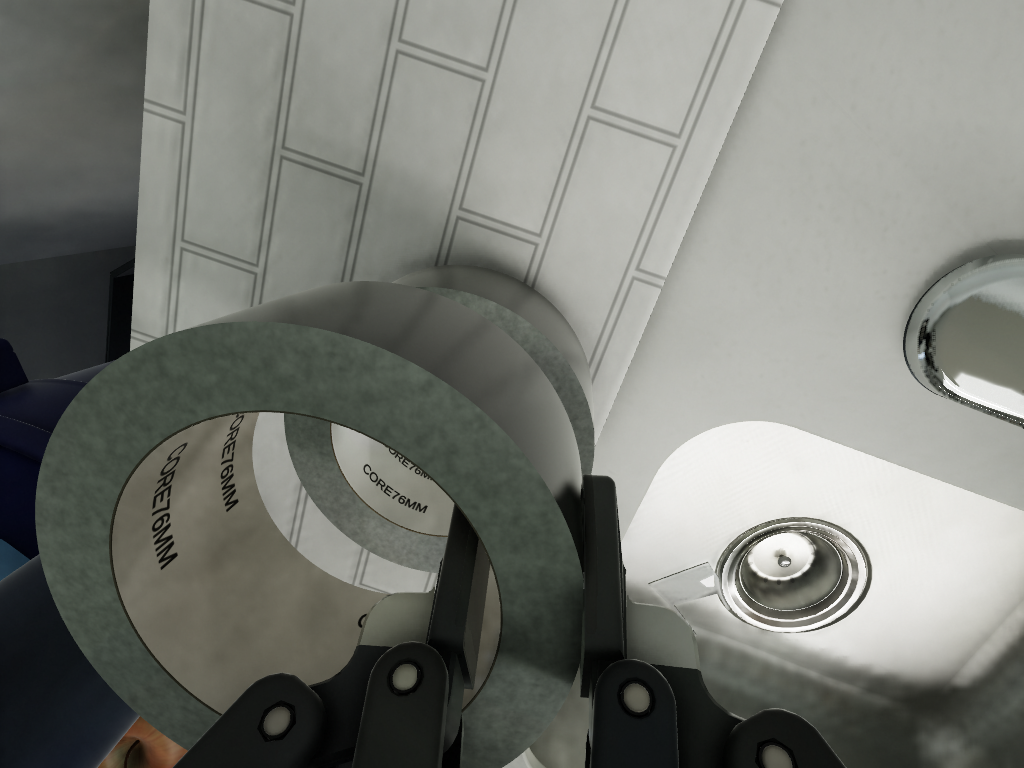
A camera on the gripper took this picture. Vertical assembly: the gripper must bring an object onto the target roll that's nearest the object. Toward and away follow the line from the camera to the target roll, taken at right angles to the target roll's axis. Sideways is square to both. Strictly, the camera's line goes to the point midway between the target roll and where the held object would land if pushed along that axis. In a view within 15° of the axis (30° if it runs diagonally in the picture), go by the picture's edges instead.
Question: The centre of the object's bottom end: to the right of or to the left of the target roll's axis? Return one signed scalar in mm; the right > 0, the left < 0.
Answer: -7.6
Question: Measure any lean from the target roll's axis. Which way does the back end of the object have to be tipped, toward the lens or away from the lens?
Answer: Away from the lens
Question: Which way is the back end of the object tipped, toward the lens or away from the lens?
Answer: Toward the lens
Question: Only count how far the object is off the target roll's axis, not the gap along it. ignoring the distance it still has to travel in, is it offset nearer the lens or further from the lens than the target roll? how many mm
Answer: nearer the lens, 8.4 mm
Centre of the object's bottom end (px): (386, 478)
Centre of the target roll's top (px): (435, 444)
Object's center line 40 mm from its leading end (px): (323, 570)
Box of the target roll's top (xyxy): [283, 286, 594, 573]
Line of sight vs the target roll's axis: 30.3 degrees
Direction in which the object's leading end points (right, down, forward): [0.11, -0.31, 0.94]
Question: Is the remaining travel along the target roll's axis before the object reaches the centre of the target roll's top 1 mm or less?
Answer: No
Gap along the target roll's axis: 43.7 mm
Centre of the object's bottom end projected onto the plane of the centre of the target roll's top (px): (427, 416)
